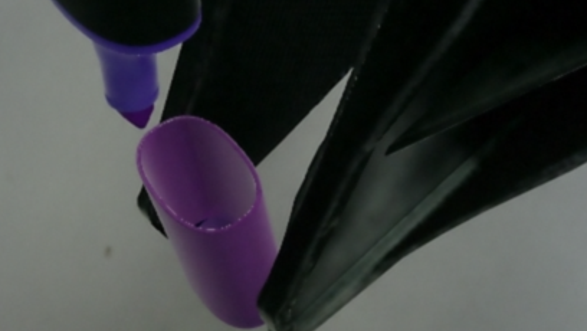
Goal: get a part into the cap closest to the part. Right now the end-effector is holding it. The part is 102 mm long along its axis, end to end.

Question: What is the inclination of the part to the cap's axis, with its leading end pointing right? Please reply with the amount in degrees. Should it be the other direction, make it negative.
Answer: -10

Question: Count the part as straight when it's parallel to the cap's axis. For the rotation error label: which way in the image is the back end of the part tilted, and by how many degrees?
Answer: Right, 10°

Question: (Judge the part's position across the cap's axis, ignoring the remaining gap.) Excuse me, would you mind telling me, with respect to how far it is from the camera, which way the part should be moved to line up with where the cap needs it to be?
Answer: Farther from the camera
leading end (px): (136, 125)
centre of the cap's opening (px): (197, 171)
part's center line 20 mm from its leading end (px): (123, 25)
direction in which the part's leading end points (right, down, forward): [0.02, 0.69, 0.72]
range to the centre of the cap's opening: 22.0 cm
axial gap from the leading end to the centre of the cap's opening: 1.99 cm
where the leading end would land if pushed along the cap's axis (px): (167, 204)
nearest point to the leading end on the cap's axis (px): (168, 91)
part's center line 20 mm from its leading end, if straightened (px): (99, 33)
